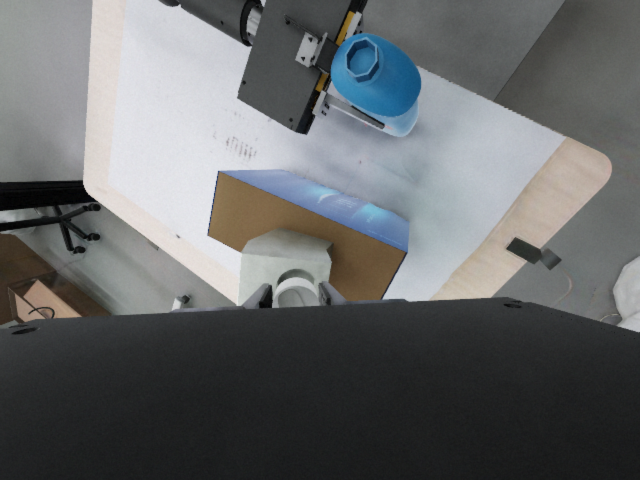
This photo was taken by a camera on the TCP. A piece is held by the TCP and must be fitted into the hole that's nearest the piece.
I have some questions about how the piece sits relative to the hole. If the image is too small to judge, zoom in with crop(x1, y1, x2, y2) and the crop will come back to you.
crop(240, 220, 350, 330)
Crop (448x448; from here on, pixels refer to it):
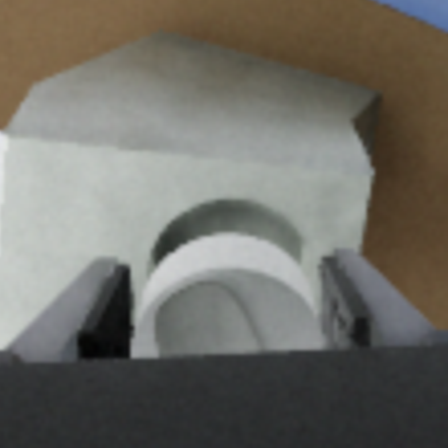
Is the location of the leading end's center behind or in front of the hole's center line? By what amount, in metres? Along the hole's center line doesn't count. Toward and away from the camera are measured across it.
In front, 0.0072 m
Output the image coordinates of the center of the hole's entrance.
(229, 274)
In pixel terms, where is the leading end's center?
(227, 314)
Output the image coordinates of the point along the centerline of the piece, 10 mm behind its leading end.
(228, 342)
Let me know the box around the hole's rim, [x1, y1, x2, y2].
[146, 198, 310, 347]
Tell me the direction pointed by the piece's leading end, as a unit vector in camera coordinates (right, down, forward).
[-0.10, -0.23, 0.97]
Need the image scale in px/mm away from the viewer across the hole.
4.3
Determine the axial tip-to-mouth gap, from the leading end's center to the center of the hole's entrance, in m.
0.0301 m
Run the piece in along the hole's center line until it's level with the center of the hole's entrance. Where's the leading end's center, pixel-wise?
(225, 243)
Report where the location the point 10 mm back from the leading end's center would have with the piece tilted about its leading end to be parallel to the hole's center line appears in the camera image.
(228, 344)
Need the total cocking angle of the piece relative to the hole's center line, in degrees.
2.3°
